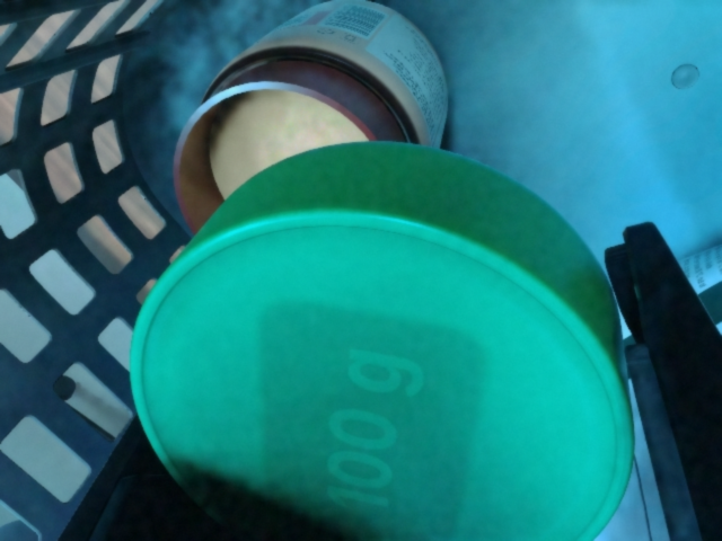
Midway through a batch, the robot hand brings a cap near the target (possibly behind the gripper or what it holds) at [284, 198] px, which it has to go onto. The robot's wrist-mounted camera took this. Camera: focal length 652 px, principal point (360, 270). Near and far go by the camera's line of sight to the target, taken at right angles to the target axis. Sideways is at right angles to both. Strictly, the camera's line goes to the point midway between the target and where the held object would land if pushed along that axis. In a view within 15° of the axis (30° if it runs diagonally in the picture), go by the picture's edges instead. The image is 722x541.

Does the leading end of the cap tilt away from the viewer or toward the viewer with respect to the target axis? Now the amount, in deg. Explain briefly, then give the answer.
If it were straight, the cap would be seen about 41° from end-on
It's seen about 39° from end-on
Its rear end leans 41 - 39 = 2° toward the viewer, so its leading end points away from the viewer
Final answer: 2° away

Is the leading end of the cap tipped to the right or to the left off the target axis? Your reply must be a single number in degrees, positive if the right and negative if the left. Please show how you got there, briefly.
Leading end at (390, 348)
10 mm back along its center line: (377, 390)
If it were straight, that would be at (378, 392)
The difference has a component of 1.7 px to the left
At about 6.93 px/mm, that's 1.7 / 6.93 = 0.2 mm
Its rear end leans asin(0.2 / 10) = 1° that way, so its leading end points to the right
Final answer: 1

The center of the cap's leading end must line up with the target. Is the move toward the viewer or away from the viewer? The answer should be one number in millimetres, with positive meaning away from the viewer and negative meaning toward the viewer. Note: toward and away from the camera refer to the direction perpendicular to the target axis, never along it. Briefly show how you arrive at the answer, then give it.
Leading end at (390, 348), target at (284, 198)
Gap along the axis ≈ 61.2 mm
Pushed straight on, it lands at (436, 182)
Its miss has a component of 83.9 px toward the viewer
Scale that way ≈ 3.65 px/mm
Offset = 83.9 / 3.65 = 23.0 mm
Final answer: 23.0
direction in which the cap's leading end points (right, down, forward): [0.22, -0.50, 0.83]
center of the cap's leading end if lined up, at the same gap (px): (174, 355)
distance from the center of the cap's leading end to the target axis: 38.6 mm
